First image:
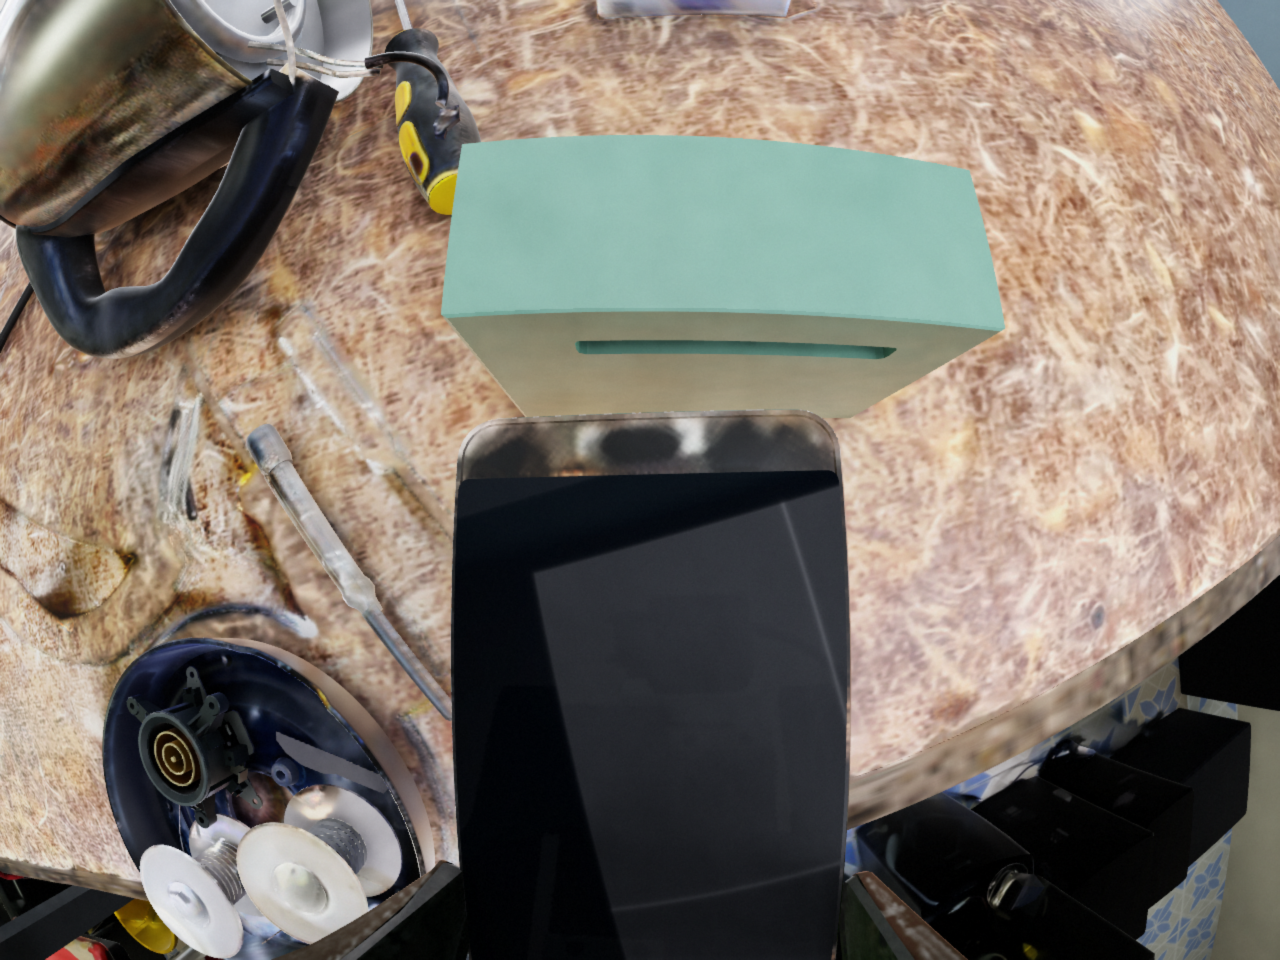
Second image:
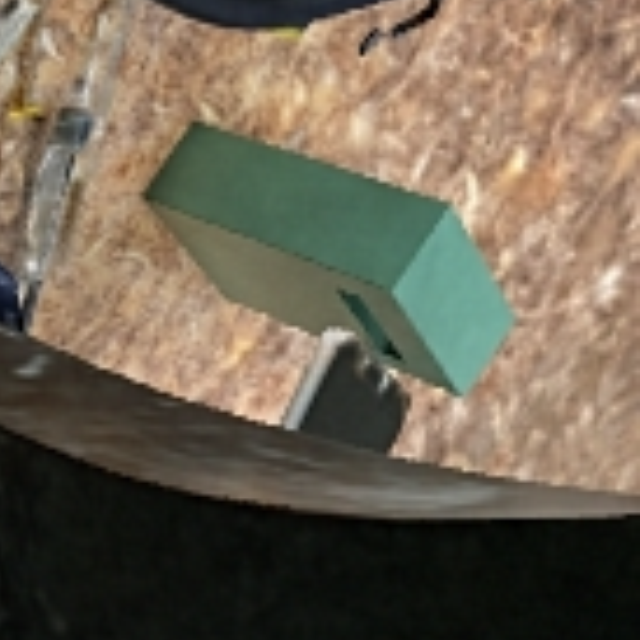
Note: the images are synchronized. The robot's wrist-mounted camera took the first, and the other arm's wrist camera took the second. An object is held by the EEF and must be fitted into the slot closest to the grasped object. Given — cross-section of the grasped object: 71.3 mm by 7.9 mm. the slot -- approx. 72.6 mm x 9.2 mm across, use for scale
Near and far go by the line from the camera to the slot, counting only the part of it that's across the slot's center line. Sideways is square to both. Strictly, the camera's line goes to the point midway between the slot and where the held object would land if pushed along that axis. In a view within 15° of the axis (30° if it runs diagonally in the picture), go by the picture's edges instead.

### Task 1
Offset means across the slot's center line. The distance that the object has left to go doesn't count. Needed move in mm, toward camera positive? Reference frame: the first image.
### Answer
-17.3 mm

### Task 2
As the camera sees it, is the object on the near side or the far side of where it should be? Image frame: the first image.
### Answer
the near side

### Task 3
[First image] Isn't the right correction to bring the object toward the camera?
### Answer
No

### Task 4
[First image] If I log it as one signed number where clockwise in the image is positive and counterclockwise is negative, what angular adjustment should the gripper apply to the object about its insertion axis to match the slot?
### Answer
6°

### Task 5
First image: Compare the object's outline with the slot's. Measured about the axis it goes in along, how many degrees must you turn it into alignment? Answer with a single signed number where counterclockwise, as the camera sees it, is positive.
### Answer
-6 degrees

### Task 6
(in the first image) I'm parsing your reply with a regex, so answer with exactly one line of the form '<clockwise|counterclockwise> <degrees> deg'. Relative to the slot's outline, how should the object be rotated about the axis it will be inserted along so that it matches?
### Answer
clockwise 6 deg

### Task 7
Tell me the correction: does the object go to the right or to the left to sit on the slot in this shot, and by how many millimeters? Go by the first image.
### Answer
To the right, 19.9 millimeters

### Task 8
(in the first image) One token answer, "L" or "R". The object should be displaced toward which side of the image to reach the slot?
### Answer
R

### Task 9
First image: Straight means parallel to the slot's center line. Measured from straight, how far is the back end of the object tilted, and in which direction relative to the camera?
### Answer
7°, toward the camera
